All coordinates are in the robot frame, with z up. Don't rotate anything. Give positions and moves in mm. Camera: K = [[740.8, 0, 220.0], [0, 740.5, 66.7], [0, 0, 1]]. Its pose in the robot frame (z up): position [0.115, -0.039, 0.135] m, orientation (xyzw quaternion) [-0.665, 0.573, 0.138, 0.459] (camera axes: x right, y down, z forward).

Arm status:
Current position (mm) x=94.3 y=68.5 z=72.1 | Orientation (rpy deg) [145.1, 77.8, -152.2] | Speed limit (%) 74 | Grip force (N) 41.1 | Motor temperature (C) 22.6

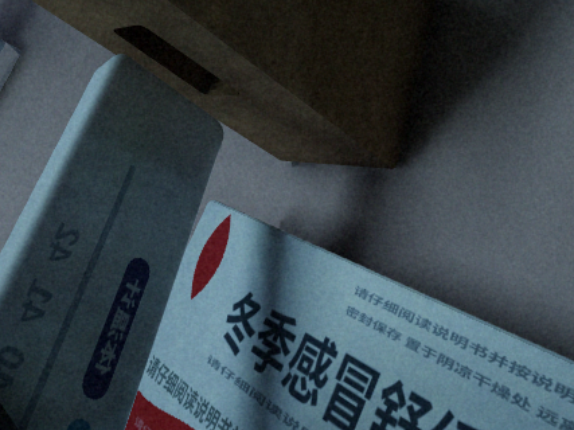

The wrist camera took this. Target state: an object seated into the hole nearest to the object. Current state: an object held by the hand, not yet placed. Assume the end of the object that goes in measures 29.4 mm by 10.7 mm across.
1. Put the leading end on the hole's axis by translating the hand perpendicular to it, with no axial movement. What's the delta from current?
x=0.0 y=-3.1 z=1.8
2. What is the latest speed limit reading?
74%
